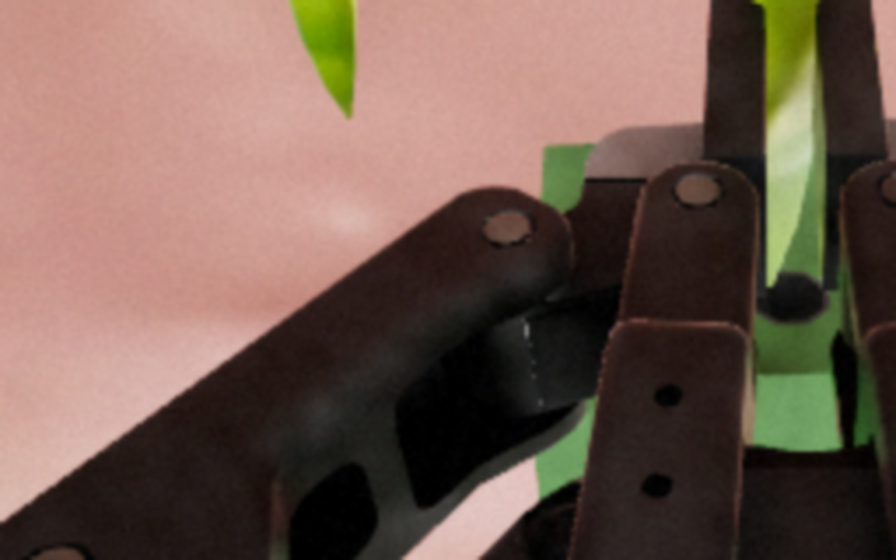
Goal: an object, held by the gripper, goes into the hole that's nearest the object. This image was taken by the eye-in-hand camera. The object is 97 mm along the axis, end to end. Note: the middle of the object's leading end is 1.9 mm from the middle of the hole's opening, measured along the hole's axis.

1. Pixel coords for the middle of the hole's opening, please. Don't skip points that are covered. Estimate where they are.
[787, 297]
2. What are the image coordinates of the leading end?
[768, 285]
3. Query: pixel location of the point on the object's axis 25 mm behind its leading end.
[774, 176]
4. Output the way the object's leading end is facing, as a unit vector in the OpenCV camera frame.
[-0.03, 0.65, 0.76]
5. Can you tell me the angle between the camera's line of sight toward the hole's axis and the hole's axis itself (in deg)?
49
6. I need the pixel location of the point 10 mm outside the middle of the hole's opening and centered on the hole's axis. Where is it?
[790, 246]
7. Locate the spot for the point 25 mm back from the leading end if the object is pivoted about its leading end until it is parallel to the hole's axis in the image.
[773, 150]
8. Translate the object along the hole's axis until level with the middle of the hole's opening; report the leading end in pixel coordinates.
[768, 294]
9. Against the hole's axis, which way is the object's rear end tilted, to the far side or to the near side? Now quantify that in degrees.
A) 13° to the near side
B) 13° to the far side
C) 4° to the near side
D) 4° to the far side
A
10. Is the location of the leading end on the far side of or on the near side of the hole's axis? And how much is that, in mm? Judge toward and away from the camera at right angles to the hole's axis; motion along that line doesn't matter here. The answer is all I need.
0.3 mm to the far side
